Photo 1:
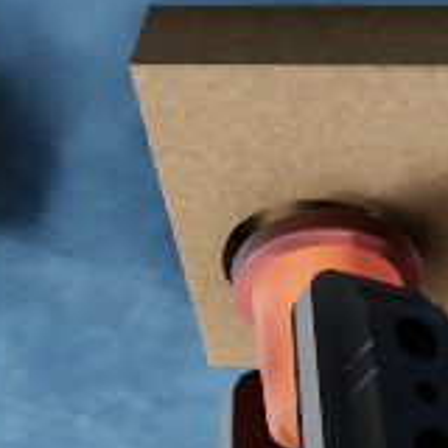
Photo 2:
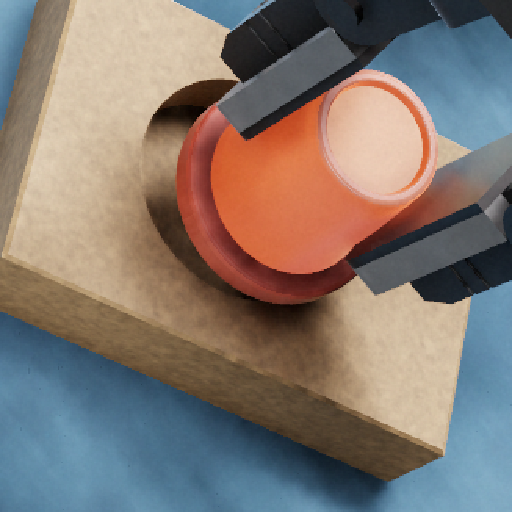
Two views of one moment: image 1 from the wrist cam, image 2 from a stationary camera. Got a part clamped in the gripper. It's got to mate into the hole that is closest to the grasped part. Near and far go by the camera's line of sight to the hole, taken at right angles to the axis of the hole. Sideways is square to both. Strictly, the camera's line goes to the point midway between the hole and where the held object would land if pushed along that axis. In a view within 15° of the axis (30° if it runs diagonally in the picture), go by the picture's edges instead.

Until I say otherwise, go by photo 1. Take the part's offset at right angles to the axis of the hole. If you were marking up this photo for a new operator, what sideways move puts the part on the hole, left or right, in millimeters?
Left, 1.4 mm
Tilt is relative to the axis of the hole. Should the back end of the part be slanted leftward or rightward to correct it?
It should be slanted leftward.
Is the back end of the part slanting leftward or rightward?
It slants rightward.
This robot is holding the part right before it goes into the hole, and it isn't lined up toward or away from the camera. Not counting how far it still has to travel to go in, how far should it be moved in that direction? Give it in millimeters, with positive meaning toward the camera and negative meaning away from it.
-3.4 mm
